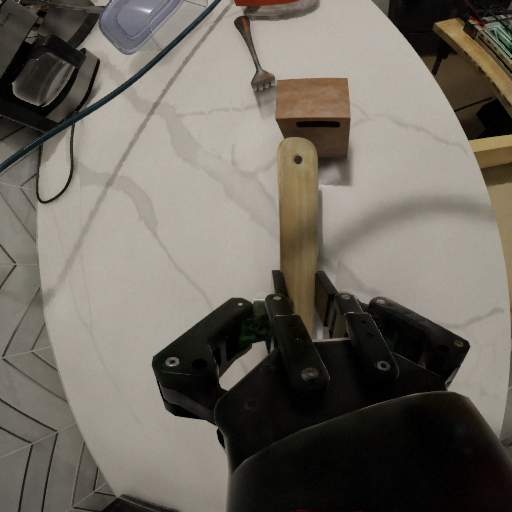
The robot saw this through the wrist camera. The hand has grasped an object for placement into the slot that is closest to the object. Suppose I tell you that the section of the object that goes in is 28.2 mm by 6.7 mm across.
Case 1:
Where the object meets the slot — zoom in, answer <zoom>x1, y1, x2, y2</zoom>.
<zoom>190, 90, 390, 290</zoom>
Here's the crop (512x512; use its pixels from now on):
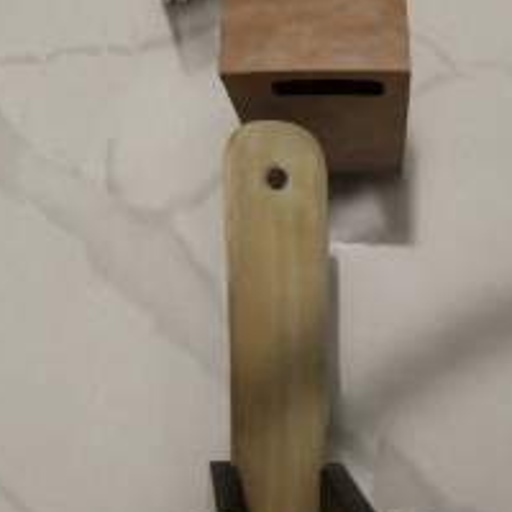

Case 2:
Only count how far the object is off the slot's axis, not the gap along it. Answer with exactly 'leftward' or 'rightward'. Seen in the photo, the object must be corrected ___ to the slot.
rightward

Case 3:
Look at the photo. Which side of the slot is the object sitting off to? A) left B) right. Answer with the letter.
A

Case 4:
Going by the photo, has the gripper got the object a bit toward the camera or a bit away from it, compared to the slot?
A bit away from the camera, 10.2 mm.

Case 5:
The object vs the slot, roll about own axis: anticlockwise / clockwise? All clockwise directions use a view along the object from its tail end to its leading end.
Clockwise

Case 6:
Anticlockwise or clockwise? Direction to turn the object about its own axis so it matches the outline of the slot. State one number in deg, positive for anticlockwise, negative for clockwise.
+19

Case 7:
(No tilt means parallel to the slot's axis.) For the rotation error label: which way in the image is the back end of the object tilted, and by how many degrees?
Right, 4°

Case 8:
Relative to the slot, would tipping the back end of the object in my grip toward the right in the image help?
No

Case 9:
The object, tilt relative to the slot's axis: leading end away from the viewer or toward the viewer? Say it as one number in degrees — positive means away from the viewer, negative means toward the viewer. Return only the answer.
-4
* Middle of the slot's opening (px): (327, 87)
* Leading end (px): (272, 122)
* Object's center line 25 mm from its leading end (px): (275, 207)
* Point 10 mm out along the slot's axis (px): (327, 120)
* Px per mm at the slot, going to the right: 3.8
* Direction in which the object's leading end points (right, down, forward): [0.01, -1.00, -0.05]
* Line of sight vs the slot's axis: 59°
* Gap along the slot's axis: 6.4 mm
